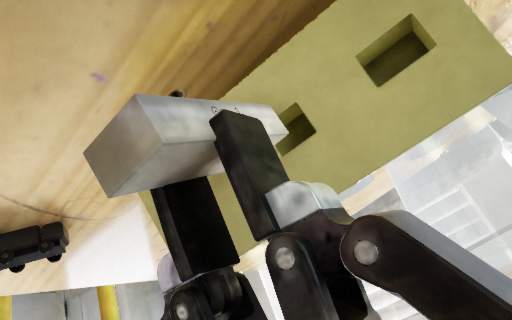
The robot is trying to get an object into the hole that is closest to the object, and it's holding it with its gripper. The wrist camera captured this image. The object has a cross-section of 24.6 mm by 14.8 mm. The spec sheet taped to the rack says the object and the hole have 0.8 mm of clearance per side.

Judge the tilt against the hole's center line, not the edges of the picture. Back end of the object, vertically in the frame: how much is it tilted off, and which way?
4°, down
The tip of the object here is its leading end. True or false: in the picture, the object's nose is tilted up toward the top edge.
True
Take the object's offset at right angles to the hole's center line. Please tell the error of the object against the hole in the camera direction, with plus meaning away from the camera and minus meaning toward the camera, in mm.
+6.5 mm
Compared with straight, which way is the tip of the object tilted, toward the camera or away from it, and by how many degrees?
Toward the camera, 4°
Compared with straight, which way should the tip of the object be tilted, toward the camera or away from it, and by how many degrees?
Away from the camera, 4°
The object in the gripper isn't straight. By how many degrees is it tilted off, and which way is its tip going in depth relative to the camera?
4°, tip toward the camera
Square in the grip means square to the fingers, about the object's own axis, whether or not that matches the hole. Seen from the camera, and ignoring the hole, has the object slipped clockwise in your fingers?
No
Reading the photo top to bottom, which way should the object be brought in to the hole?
Toward the top
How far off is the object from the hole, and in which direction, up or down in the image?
2.0 mm down
